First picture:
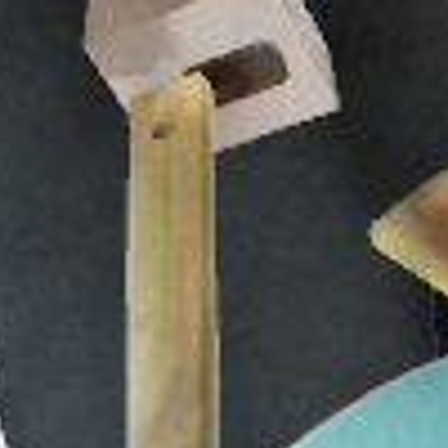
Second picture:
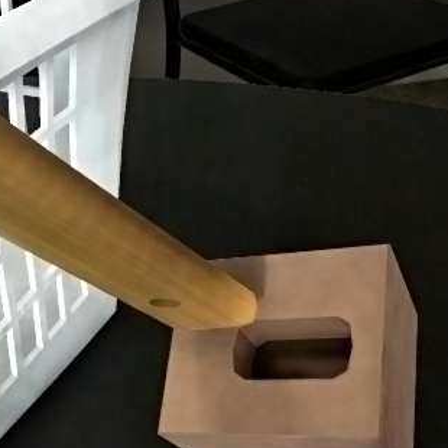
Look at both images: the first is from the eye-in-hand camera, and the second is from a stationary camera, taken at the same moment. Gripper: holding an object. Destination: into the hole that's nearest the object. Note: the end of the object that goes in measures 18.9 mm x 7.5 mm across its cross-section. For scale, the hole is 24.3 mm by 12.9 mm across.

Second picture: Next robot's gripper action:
Swing the object's rear end 5° to the right and 7° toward the top of the picture, pivoting on its leading end. Move the object 12.7 mm to the right and 7.3 mm toward the bottom of the picture. Then guide it straight in.
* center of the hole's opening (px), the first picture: [235, 75]
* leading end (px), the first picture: [170, 91]
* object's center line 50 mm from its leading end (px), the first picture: [171, 226]
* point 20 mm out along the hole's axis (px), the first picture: [238, 113]
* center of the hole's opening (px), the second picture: [290, 348]
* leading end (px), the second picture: [216, 314]
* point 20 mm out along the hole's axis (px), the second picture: [256, 306]
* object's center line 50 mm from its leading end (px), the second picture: [62, 217]
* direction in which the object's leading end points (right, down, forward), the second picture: [0.50, 0.24, 0.83]
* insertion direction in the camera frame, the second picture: [0.43, 0.36, 0.83]
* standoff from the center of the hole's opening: 6.6 mm
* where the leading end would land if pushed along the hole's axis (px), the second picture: [228, 326]
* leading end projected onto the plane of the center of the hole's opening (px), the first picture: [170, 79]

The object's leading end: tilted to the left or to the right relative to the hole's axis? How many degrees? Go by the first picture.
0°

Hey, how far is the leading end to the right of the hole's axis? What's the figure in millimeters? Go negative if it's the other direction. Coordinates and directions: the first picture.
-14.7

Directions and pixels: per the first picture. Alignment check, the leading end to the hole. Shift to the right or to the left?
right
